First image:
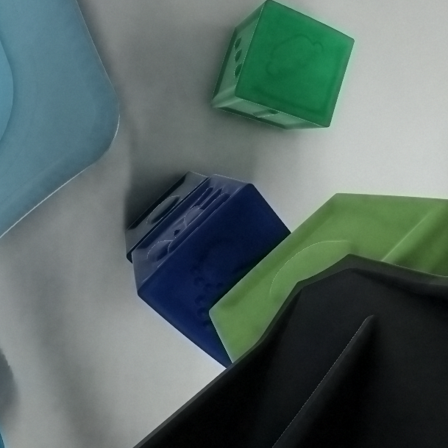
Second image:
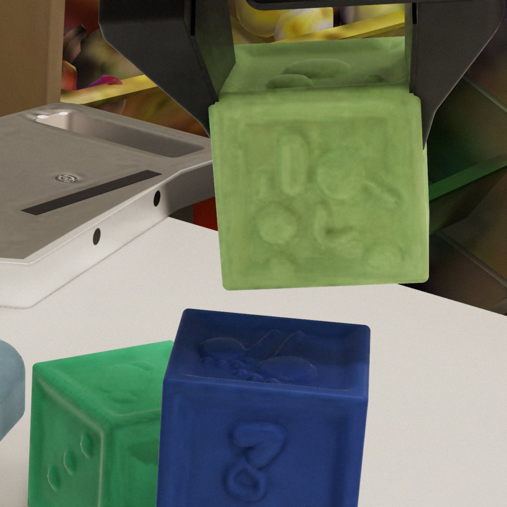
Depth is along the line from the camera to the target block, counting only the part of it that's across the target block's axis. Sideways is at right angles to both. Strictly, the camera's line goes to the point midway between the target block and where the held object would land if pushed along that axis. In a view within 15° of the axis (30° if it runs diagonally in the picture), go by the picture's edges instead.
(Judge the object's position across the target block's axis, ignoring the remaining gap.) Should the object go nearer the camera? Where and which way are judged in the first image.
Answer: Yes
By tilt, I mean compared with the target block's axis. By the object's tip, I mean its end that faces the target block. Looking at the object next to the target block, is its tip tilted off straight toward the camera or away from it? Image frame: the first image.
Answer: Its tip is tilted off away from the camera.
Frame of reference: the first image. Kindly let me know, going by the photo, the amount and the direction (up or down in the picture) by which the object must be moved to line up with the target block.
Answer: Down, 12.8 mm
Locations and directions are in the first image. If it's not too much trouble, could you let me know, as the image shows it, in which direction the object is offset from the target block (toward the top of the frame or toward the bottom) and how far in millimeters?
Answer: Toward the top of the frame, 12.8 mm
